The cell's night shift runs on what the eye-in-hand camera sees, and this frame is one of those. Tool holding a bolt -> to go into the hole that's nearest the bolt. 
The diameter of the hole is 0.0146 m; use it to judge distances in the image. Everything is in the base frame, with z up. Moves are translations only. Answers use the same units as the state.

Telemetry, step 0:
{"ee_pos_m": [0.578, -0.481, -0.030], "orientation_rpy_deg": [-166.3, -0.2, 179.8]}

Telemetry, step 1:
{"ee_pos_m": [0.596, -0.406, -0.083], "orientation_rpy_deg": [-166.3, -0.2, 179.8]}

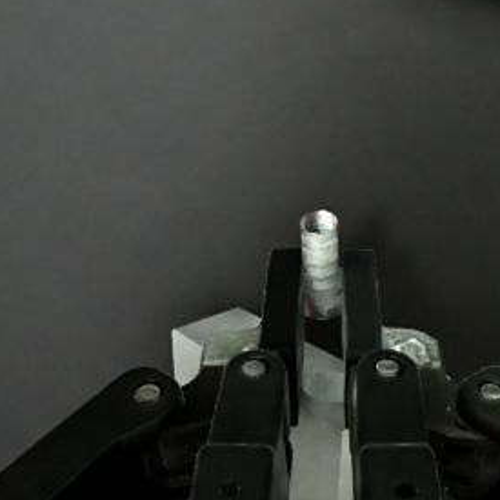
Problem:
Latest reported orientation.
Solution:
[-166.3, -0.2, 179.8]
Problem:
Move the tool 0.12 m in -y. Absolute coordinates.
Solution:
[0.596, -0.526, -0.083]
